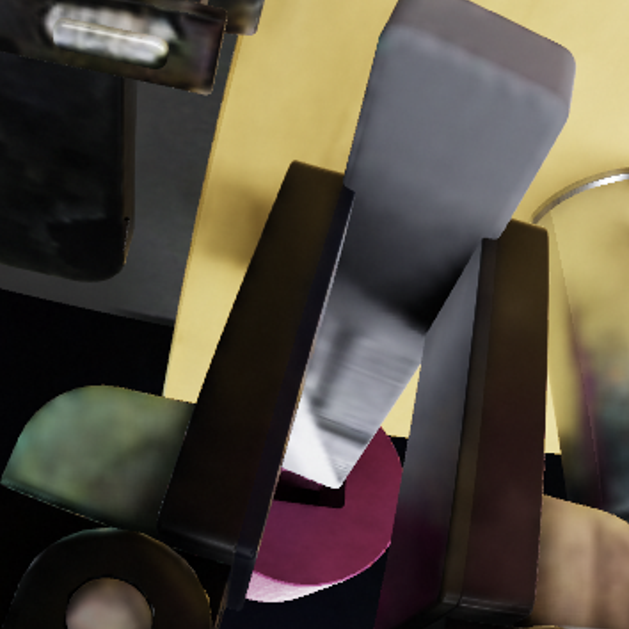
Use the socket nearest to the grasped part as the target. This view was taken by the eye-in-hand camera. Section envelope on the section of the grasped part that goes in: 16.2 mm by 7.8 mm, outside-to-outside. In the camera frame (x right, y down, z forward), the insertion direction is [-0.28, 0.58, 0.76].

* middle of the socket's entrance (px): [304, 481]
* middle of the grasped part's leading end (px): [311, 463]
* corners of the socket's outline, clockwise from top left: [265, 453], [346, 465], [344, 509], [260, 498]
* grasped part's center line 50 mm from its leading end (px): [345, 390]
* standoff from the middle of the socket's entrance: 1.0 mm
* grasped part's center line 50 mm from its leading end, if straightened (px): [382, 382]
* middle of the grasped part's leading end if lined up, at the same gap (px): [305, 480]
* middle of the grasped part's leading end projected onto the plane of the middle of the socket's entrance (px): [310, 464]
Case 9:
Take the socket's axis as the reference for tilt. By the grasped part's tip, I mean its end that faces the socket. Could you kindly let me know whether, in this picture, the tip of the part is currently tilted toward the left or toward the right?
The tip is tilted toward the right.
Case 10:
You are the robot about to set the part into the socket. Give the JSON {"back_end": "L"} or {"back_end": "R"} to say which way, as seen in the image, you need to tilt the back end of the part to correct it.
{"back_end": "R"}
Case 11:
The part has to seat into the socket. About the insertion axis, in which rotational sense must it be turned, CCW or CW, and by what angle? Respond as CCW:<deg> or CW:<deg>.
CCW:16
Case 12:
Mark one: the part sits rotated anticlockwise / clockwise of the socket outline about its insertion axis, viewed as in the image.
clockwise
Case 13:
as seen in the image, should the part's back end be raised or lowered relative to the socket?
it should be raised.
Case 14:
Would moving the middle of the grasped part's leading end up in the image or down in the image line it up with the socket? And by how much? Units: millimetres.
down, 4.2 mm
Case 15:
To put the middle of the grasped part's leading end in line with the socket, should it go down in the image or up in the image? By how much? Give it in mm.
down, 4.2 mm
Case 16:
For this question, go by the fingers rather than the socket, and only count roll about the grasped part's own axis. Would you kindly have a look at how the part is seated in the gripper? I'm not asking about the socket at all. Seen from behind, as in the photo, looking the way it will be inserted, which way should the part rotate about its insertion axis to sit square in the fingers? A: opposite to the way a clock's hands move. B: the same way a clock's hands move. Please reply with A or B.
A
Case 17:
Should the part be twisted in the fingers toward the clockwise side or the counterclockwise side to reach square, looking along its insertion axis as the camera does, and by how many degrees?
the counterclockwise side, 7 degrees
